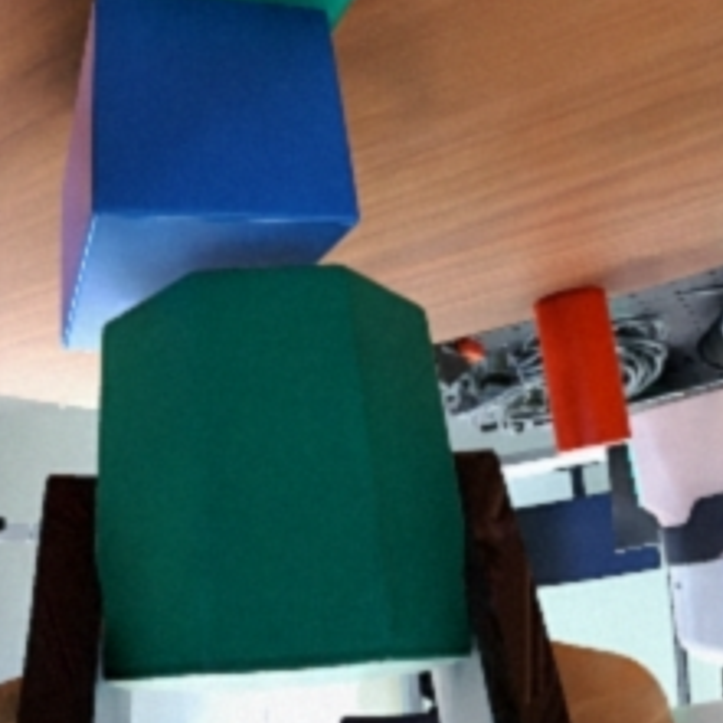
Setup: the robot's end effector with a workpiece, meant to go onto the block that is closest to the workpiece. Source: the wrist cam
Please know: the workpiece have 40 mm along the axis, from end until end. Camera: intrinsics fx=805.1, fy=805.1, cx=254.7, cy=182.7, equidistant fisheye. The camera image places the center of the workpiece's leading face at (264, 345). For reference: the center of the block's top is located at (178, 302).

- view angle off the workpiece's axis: 63 degrees

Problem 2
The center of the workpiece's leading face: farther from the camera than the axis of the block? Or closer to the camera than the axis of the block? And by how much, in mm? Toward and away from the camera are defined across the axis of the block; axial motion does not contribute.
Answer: closer, 8.5 mm

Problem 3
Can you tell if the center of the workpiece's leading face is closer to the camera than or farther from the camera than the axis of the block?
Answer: closer
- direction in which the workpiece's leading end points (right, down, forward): [-0.06, -0.78, 0.62]

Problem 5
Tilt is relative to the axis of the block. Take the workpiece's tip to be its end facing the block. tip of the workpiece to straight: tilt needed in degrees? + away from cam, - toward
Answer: -14°

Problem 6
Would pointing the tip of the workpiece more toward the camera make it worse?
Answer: No

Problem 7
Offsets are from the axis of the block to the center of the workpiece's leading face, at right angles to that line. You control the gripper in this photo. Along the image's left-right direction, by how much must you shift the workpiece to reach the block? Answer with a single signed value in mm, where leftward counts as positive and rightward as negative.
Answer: +10.5 mm

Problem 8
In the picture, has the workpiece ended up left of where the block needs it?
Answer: No
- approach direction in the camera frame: [-0.08, -0.91, 0.42]
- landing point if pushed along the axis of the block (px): (258, 278)
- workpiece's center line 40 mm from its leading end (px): (288, 680)
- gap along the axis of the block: 8.7 mm
